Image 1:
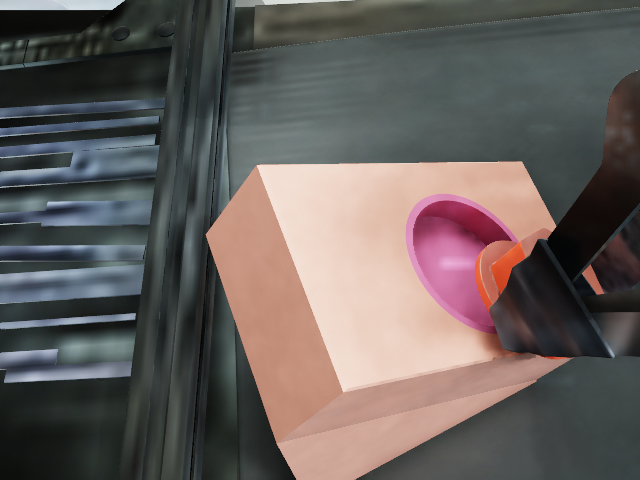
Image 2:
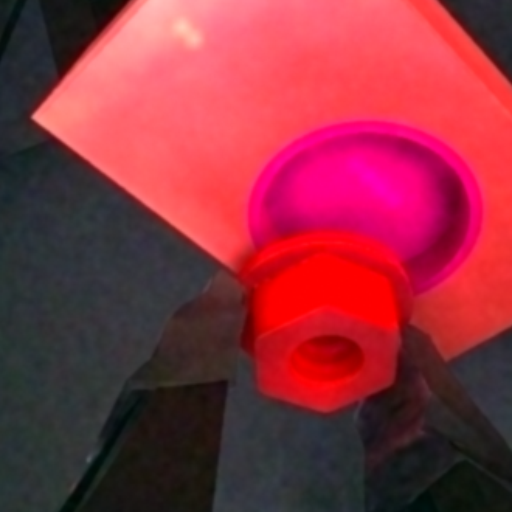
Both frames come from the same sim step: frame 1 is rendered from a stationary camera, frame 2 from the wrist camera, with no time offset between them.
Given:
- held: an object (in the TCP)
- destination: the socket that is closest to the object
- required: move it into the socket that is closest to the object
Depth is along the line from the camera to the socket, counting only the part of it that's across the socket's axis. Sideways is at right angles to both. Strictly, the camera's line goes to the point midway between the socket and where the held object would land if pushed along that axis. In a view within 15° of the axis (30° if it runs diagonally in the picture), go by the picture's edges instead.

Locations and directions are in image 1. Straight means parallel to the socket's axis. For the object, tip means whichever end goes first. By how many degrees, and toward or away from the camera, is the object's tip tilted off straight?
5.1 degrees, toward the camera.

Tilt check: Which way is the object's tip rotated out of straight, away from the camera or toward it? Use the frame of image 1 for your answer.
The tip is rotated 5.1° toward the camera.

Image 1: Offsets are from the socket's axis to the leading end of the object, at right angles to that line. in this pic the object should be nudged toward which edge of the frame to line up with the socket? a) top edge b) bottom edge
a

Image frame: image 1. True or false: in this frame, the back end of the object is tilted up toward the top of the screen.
True
